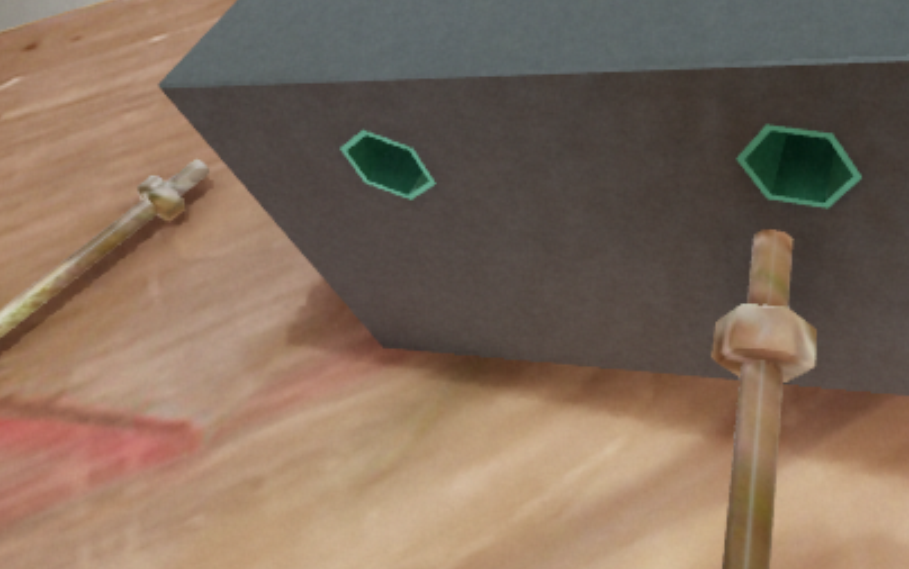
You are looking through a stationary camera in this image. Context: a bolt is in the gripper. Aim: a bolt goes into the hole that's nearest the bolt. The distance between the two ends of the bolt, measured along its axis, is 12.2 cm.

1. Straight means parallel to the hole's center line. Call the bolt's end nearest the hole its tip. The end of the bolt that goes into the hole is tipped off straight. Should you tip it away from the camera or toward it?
away

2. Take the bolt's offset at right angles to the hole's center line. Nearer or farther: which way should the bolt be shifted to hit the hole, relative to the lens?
Farther

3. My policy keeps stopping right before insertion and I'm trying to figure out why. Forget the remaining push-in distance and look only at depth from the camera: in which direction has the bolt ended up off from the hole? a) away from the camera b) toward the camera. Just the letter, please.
b

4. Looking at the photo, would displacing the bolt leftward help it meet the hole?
No

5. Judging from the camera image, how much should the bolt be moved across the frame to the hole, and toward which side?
0.9 mm toward the right

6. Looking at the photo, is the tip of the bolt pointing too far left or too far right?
It's pointing too far left.

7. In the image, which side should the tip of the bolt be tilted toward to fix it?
Right

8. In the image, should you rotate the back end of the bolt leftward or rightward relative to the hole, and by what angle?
Leftward, 8°
